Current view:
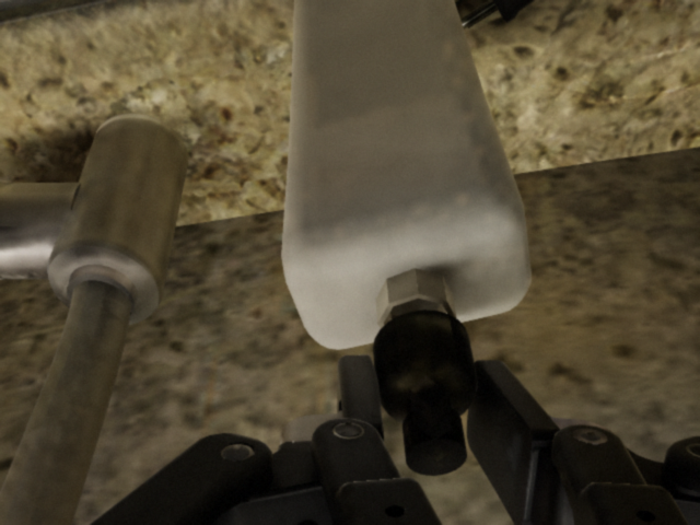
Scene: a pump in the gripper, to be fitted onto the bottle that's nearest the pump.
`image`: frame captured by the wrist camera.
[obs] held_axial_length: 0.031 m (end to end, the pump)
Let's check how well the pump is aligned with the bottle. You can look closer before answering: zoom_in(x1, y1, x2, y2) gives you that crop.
zoom_in(280, 200, 570, 490)
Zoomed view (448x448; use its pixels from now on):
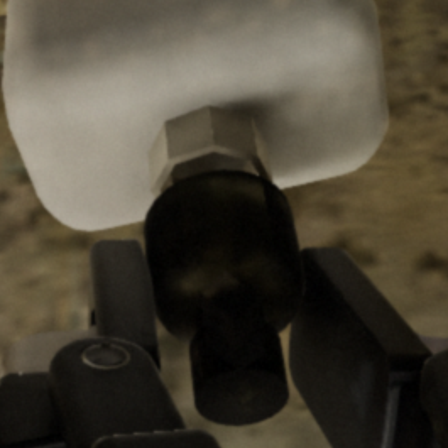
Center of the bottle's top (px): (212, 187)
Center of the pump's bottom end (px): (217, 223)
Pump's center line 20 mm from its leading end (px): (232, 334)
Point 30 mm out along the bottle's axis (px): (232, 344)
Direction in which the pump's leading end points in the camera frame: [-0.04, -0.71, 0.70]
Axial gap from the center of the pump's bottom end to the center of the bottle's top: 9.2 mm
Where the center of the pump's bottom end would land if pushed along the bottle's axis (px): (212, 180)
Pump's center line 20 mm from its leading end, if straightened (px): (232, 331)
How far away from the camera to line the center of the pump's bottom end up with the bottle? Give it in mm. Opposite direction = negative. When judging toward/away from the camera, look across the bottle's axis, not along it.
+1.9
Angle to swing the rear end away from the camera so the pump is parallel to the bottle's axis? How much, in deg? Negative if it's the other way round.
-2.0
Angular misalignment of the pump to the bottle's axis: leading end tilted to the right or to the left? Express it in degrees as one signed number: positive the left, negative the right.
+0.2
